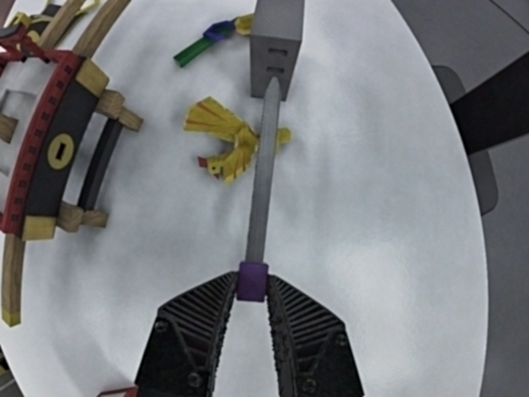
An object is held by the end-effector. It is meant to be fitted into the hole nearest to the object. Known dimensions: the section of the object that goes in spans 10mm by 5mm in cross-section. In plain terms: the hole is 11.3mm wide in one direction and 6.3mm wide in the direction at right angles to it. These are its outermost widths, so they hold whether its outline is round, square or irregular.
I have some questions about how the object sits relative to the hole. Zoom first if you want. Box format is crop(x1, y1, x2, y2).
crop(220, 50, 320, 150)
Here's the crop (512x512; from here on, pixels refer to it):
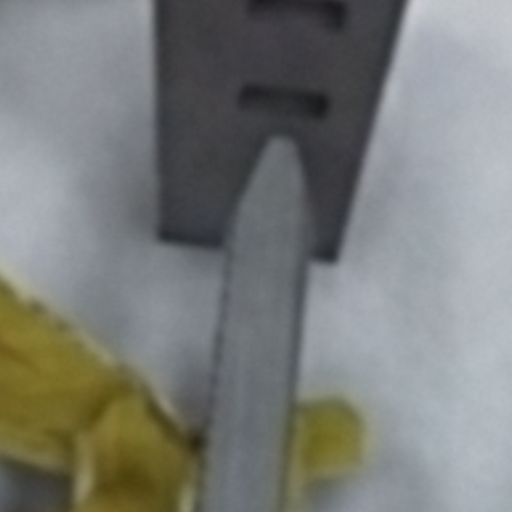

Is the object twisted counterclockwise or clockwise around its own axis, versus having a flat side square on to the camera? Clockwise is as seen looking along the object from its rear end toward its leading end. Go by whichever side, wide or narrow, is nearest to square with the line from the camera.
clockwise

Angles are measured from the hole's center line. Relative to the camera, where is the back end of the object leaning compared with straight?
Toward the camera

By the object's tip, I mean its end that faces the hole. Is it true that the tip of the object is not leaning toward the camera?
Yes

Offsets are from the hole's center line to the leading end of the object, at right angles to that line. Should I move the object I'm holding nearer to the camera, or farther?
I should move it nearer.

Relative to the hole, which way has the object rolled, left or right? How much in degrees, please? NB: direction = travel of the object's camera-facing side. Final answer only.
5 degrees right

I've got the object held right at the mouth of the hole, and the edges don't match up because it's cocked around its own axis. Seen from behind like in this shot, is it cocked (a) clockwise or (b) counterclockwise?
a

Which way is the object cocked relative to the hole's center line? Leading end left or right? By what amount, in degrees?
0 degrees
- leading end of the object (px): [280, 144]
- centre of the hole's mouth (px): [283, 102]
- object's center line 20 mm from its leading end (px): [264, 277]
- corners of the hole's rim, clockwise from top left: [239, 82], [331, 94], [325, 121], [237, 109]
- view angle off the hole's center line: 56 degrees
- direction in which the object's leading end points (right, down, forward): [0.11, -0.98, 0.13]
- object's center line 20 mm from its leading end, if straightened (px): [263, 281]
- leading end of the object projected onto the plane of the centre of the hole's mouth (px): [283, 118]
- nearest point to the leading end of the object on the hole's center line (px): [279, 128]
